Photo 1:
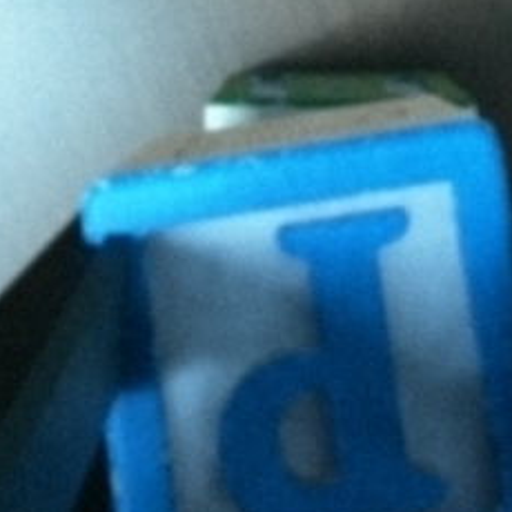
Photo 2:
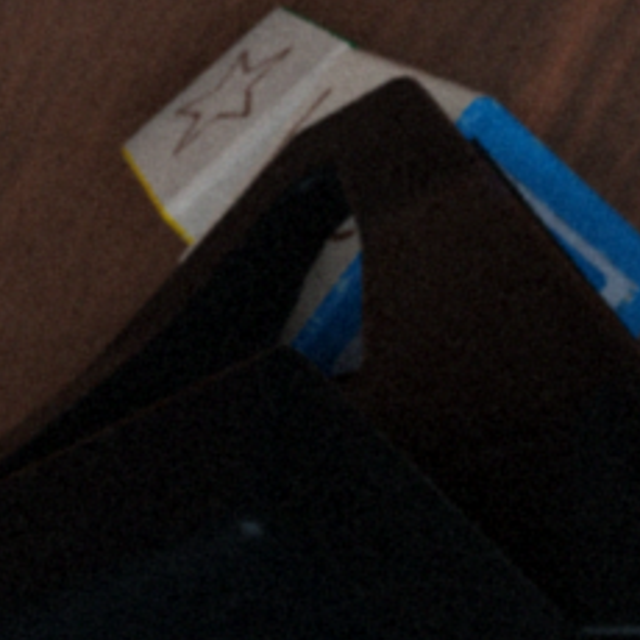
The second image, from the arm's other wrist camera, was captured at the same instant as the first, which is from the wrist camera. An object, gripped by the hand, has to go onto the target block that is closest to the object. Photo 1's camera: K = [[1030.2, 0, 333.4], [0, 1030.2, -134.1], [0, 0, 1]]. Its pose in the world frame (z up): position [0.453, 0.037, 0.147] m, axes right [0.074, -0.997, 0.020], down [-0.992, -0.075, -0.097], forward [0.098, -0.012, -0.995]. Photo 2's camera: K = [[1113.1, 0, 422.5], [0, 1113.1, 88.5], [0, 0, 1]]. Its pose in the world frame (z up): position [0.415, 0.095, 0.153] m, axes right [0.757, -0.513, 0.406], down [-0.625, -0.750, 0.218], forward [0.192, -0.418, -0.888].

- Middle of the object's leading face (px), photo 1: [318, 271]
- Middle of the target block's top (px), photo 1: [341, 241]
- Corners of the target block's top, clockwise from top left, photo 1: [205, 98], [476, 98], [479, 386], [201, 388]
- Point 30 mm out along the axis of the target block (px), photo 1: [351, 339]
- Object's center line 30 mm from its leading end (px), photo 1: [319, 369]
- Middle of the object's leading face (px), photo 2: [358, 228]
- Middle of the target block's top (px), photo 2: [336, 211]
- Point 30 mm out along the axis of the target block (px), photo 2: [439, 307]
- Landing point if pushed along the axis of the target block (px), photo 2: [324, 196]
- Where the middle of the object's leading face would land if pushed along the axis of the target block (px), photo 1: [317, 240]

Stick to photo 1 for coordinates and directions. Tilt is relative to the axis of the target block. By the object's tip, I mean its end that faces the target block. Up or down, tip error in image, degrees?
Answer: Down 4°

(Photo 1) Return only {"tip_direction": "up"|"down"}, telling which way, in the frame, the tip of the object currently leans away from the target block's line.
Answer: {"tip_direction": "down"}

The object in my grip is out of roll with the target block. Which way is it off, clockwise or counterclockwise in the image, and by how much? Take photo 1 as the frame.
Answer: Counterclockwise, by 9°.
